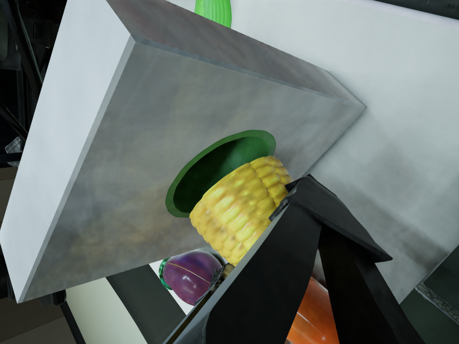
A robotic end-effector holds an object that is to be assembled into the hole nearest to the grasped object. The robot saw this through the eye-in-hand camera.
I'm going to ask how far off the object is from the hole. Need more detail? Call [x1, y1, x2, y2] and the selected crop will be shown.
[110, 100, 310, 300]
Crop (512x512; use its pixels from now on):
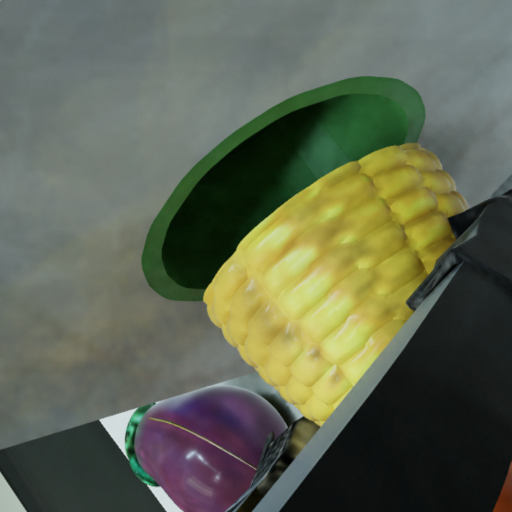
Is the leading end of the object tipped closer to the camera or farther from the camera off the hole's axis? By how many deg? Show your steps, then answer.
If it were straight, the object would be seen about 68° from end-on
It's seen about 74° from end-on
Its tail end leans 74 - 68 = 6° farther from the camera, so its leading end points closer to the camera
Answer: closer, 6°
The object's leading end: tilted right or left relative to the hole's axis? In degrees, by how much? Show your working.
Leading end at [318, 233]
10 mm back along its center line: [357, 288]
If it were straight, that would be at [356, 287]
The difference has a component of 0.6 px right
At about 7.08 px/mm, that's 0.6 / 7.08 = 0.1 mm
Its tail end leans asin(0.1 / 10) = 1° that way, so its leading end points left
Answer: left, 1°
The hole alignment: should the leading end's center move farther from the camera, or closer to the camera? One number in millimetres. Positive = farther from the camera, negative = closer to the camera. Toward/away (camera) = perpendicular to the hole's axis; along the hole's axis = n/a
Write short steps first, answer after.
Leading end at [318, 233], hole at [288, 199]
Gap along the axis ≈ 5.4 mm
Pushed straight in, it lands at [298, 206]
Its miss has a component of 11.8 px farther from the camera
Scale that way ≈ 2.83 px/mm
Offset = 11.8 / 2.83 = 4.2 mm
Answer: -4.2
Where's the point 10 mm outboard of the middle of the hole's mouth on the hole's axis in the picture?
[325, 252]
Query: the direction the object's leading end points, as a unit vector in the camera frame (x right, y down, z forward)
[-0.56, -0.76, 0.33]
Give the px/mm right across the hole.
6.9
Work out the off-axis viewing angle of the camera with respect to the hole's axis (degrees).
65°
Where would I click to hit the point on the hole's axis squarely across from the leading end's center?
[308, 227]
